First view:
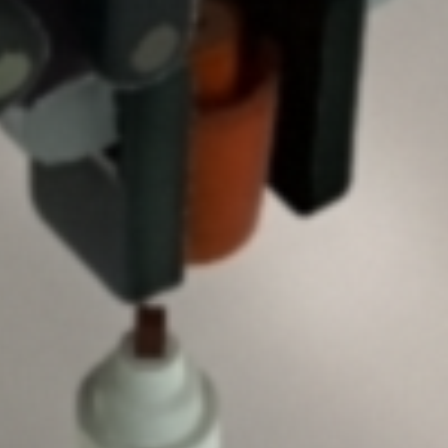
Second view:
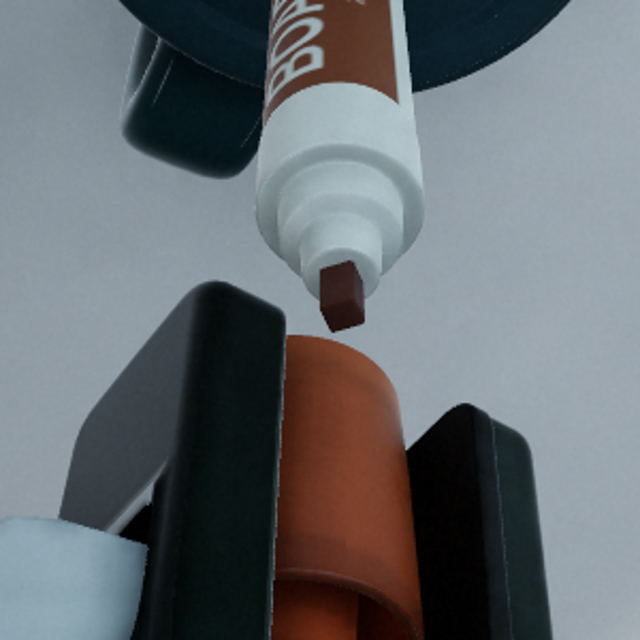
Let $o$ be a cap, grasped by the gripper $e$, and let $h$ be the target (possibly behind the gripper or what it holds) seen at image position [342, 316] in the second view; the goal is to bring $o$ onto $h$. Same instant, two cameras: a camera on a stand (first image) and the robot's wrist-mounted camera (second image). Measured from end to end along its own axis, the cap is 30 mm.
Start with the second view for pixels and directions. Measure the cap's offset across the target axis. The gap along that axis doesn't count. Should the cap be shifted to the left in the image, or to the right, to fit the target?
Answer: It should be shifted to the right.
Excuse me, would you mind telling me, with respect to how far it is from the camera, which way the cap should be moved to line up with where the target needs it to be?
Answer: Farther from the camera
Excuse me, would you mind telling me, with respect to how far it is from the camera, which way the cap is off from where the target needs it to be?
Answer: Too near the camera
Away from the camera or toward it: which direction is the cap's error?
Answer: Toward the camera.
